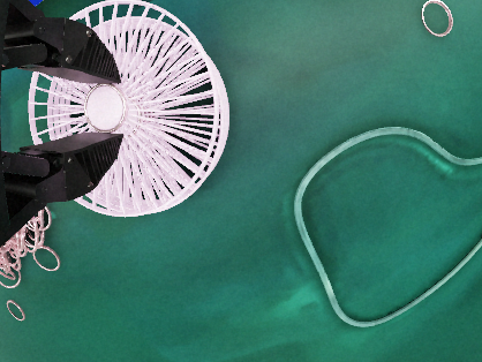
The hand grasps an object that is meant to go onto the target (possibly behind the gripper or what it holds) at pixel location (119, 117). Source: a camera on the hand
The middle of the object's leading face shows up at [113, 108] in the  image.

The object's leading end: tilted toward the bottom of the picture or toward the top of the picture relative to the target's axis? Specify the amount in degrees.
Down, 1°

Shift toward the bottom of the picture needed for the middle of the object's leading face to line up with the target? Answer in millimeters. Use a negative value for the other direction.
6.2

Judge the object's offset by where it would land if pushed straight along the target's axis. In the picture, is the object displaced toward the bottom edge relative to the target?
No

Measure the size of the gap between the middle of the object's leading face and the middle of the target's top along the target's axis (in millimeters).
9.2 mm

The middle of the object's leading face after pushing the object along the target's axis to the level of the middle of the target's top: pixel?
[119, 107]
